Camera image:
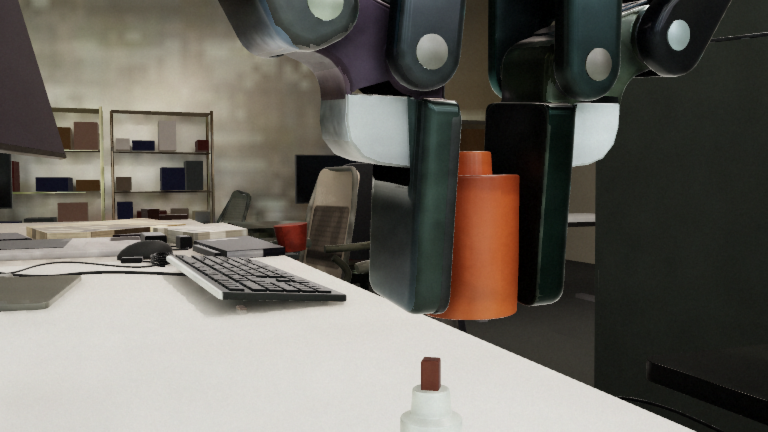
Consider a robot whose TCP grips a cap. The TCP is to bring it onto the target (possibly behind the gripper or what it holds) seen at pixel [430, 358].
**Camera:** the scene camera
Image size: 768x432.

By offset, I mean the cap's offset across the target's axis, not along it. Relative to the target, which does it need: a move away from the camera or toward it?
away
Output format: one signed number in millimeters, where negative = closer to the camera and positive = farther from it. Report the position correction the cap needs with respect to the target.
7
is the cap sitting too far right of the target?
yes
